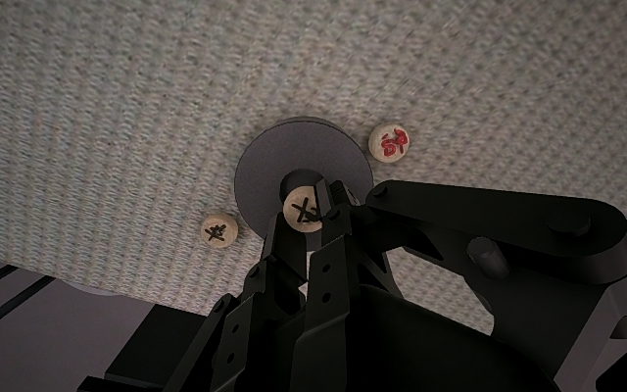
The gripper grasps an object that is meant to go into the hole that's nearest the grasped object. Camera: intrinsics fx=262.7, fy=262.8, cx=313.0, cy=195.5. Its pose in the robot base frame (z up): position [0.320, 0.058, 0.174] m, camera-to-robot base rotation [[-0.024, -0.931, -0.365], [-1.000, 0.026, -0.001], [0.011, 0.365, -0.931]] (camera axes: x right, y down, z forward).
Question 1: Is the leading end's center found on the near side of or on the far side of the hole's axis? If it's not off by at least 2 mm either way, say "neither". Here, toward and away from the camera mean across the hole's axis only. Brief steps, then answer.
Leading end at (306, 204), hole at (304, 192)
Gap along the axis ≈ 11.5 mm
Pushed straight in, it lands at (307, 197)
Its miss has a component of 4.2 px to the far side
Scale that way ≈ 1.57 px/mm
Offset = 4.2 / 1.57 = 2.7 mm
=> far side
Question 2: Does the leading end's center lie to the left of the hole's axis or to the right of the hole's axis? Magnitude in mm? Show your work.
Leading end at (306, 204), hole at (304, 192)
Gap along the axis ≈ 11.5 mm
Pushed straight in, it lands at (307, 197)
Its miss has a component of 3.1 px right
Scale that way ≈ 1.68 px/mm
Offset = 3.1 / 1.68 = 1.8 mm
=> 1.8 mm right
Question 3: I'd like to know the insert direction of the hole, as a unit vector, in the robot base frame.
[0.00, 0.00, -1.00]
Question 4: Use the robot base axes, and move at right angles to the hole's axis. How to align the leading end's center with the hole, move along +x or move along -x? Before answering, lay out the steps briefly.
Move right ≈ -1.8 mm, along [-0.08, -1.00, 0.00]
Move to the far side ≈ -2.7 mm, along [-1.00, 0.08, 0.00]
x: -1.8 × -0.08 + -2.7 × -1.0 = 2.8 mm
=> +x
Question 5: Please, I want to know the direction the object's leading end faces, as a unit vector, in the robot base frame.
[0.07, 0.03, -1.00]
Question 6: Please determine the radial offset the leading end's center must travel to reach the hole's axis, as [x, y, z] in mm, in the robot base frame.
[2.8, 1.6, 0.0]
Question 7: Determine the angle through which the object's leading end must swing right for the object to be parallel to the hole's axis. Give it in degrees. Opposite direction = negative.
2
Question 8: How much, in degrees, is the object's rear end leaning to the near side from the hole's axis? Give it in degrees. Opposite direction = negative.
-4
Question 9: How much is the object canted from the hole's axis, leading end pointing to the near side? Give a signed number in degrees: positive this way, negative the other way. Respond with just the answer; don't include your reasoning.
4
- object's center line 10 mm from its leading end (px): (307, 213)
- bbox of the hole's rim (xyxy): [278, 168, 329, 215]
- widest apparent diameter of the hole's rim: 50 px
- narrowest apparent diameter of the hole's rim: 47 px
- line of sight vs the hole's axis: 21°
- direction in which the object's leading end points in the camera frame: [-0.05, -0.42, 0.90]
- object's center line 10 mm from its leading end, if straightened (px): (306, 212)
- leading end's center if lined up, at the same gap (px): (303, 200)
